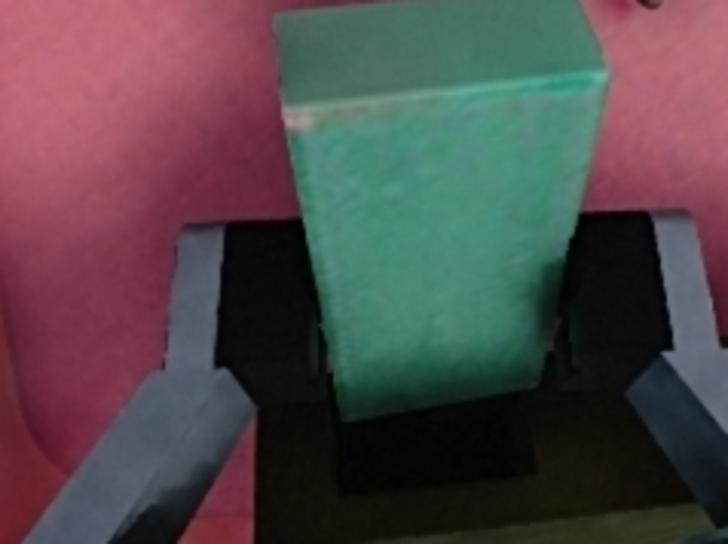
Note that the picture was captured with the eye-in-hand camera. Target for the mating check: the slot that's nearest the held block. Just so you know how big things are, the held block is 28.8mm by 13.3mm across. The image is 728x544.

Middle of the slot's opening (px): (431, 437)
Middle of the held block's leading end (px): (434, 365)
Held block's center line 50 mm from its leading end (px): (438, 132)
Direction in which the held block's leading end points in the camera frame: [-0.04, 0.62, 0.78]
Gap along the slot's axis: 7 mm
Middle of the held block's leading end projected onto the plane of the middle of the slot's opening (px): (433, 384)
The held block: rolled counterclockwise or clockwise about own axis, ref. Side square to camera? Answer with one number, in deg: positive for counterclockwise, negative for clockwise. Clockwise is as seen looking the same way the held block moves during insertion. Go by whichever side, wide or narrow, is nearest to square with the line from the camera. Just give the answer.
11
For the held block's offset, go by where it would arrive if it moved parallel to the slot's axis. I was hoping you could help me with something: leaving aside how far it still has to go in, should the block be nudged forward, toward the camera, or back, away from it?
forward
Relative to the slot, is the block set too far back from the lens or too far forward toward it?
Too far back from the lens, 8 mm.
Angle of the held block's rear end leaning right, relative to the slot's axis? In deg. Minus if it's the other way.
-1
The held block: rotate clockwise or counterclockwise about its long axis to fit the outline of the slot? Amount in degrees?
Clockwise, 4 deg
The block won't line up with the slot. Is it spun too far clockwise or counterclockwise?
It's spun 4° too far counterclockwise.
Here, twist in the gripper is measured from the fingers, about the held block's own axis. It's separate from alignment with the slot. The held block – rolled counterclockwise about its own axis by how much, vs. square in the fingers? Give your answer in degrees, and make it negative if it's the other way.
8
